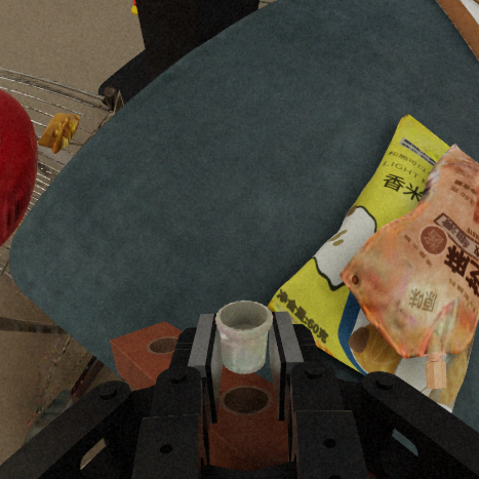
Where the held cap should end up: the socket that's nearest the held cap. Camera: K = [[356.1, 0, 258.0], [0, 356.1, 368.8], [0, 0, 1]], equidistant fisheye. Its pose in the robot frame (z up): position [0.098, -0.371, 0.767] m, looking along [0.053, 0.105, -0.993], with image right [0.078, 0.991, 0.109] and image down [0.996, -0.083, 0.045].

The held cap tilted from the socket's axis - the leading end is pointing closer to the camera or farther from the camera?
farther
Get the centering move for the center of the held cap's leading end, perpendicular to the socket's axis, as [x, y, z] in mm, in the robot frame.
[0.1, 0.1, 0.3]
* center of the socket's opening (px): (246, 399)
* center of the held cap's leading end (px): (243, 361)
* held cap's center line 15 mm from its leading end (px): (242, 330)
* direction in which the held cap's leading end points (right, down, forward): [0.00, 0.72, 0.69]
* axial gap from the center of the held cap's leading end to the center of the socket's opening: 17.5 mm
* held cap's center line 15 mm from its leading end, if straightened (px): (242, 326)
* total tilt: 13 deg
